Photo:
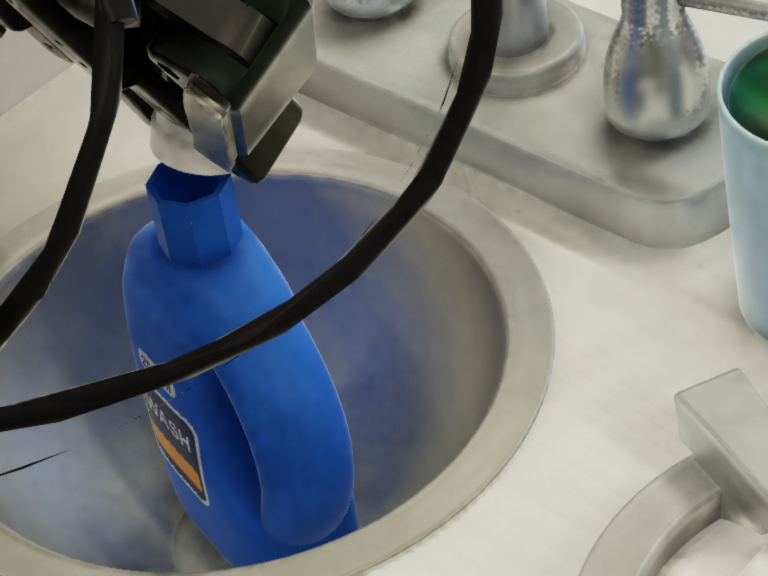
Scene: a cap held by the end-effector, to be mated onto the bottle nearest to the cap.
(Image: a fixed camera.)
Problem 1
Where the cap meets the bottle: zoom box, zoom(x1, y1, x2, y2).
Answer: zoom(100, 50, 300, 250)
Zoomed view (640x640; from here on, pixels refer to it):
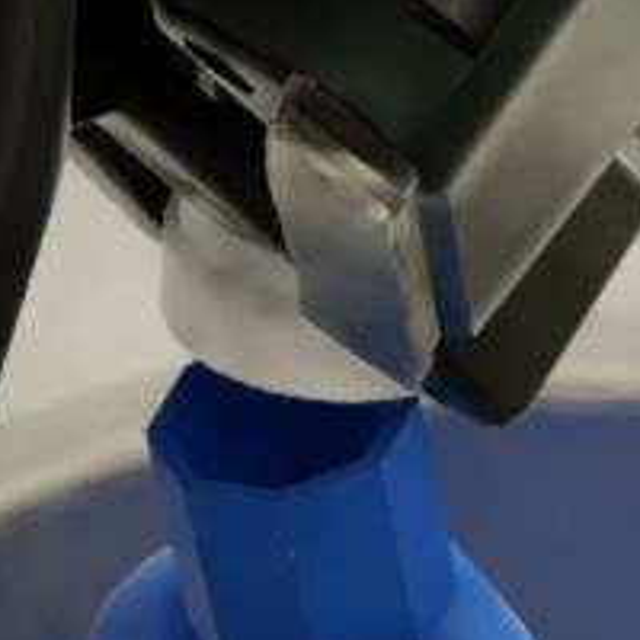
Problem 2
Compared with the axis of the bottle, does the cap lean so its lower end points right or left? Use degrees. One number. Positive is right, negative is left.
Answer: -15
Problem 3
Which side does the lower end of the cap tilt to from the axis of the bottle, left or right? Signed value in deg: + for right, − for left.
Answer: -15
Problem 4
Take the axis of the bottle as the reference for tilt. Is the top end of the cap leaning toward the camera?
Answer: No
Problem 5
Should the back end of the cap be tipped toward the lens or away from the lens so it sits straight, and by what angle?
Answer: Toward the lens, 5°
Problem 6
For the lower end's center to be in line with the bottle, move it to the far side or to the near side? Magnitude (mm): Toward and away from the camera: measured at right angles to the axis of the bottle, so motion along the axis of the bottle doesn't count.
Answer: Near side, 5.5 mm
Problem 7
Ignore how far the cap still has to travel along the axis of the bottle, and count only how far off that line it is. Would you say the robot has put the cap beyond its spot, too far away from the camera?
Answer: Yes
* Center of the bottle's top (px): x=281, y=413
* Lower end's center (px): x=330, y=311
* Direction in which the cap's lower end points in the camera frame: [-0.11, 0.82, 0.56]
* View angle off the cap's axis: 59°
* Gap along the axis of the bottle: 3.9 mm
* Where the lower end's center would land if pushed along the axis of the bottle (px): x=340, y=352
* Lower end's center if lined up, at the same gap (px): x=272, y=372
